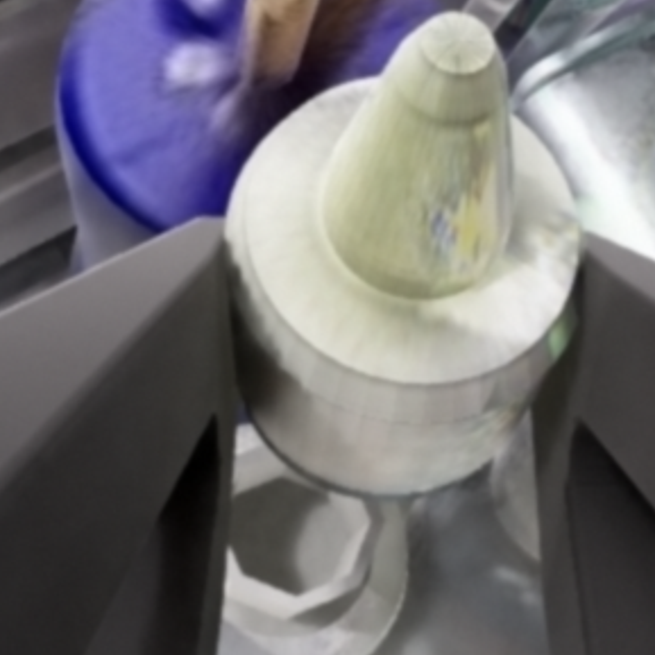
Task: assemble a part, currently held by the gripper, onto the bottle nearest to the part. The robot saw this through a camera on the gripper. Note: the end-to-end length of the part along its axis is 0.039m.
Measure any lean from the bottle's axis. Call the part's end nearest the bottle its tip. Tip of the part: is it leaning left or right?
Right.

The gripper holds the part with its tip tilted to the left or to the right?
The tip is tilted to the right.

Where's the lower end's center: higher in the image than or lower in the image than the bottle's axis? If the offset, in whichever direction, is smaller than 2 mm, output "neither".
higher

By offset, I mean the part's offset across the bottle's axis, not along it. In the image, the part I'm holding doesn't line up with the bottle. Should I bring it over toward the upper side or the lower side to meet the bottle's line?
lower

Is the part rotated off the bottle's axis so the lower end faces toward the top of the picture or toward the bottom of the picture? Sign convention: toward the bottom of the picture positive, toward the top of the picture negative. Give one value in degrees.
+7

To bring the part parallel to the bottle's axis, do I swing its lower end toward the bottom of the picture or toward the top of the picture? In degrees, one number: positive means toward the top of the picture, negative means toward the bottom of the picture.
+7
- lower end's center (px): (379, 357)
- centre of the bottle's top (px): (294, 521)
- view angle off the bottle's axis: 9°
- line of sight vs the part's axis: 23°

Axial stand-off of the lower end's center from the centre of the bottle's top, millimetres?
Can't tell exactly from nearly end-on: probably 29 to 42 mm. A side view would settle it.
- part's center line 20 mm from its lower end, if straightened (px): (431, 268)
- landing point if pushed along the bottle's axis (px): (329, 443)
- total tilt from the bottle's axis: 8°
